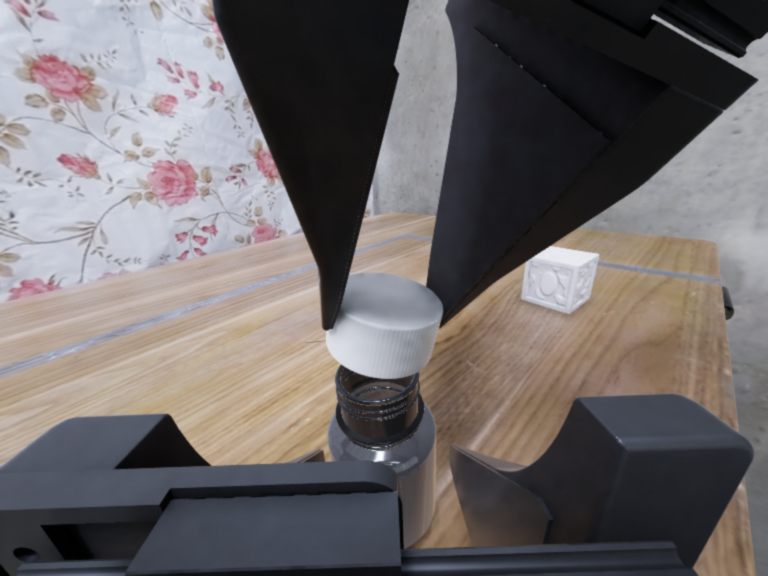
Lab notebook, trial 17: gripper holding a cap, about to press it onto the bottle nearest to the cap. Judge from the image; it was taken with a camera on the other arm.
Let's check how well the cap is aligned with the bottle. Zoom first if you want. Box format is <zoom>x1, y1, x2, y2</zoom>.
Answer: <zoom>270, 260, 500, 490</zoom>
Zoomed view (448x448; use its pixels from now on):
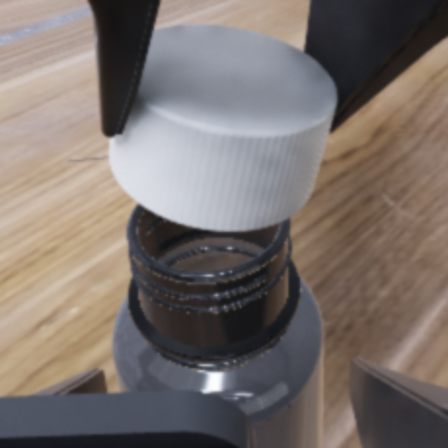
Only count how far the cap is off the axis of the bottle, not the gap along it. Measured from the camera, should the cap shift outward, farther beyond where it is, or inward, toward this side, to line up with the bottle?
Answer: Outward
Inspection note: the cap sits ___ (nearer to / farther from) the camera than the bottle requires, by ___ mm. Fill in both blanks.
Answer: Nearer to, 6 mm
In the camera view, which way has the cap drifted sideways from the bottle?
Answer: To the right
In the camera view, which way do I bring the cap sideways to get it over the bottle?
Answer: To the left
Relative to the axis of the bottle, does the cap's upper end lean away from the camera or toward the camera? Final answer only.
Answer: Toward
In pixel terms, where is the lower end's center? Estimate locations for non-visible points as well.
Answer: (212, 158)
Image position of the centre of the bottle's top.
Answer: (208, 216)
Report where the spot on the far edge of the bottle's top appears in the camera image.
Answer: (204, 170)
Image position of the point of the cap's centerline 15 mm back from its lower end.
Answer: (225, 86)
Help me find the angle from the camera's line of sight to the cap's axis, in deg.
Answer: 54 deg
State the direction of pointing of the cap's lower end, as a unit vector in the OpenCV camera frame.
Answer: [-0.15, 0.89, 0.44]
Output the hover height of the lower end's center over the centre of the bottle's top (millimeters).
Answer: 18 mm
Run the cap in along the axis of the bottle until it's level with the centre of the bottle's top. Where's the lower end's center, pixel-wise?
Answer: (219, 236)
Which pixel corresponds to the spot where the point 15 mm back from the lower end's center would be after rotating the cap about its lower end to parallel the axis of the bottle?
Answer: (207, 83)
